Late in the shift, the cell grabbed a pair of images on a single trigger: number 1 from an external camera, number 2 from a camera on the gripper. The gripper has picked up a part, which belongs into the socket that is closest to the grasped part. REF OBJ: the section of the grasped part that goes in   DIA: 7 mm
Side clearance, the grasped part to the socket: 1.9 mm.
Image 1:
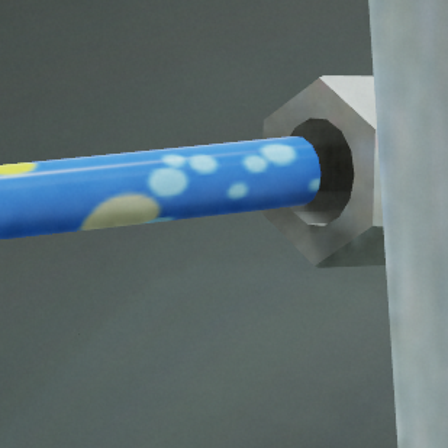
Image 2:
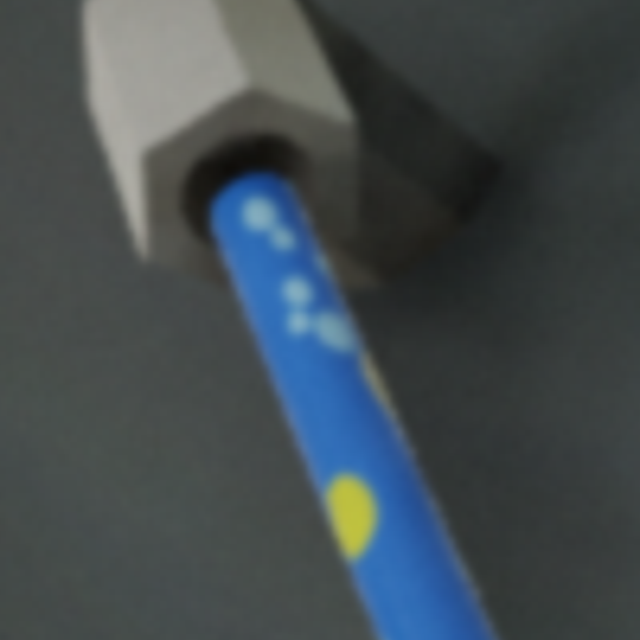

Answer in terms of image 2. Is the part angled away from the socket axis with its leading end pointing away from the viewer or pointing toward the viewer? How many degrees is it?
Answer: toward, 6.2°

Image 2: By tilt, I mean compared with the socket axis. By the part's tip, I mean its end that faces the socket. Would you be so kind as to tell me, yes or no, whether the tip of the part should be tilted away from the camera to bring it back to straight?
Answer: Yes

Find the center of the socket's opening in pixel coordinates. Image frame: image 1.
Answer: [316, 171]

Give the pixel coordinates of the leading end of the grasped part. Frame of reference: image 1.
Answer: [300, 170]

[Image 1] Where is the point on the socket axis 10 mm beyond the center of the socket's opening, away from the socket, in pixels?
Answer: [242, 172]

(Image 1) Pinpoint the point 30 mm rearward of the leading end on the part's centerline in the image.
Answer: [52, 197]

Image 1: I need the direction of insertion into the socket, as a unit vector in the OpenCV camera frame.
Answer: [0.81, 0.04, 0.58]

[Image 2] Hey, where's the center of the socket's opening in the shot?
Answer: [251, 194]

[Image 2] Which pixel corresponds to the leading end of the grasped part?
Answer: [254, 209]

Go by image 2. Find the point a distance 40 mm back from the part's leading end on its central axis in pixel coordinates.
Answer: [408, 573]

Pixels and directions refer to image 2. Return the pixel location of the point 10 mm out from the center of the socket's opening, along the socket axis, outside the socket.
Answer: [280, 264]

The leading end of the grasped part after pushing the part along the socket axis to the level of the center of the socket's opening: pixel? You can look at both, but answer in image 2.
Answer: [248, 195]

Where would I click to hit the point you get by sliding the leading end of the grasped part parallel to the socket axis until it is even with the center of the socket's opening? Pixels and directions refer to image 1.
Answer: [315, 170]

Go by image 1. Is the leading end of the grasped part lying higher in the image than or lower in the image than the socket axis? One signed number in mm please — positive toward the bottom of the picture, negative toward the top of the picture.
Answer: 0
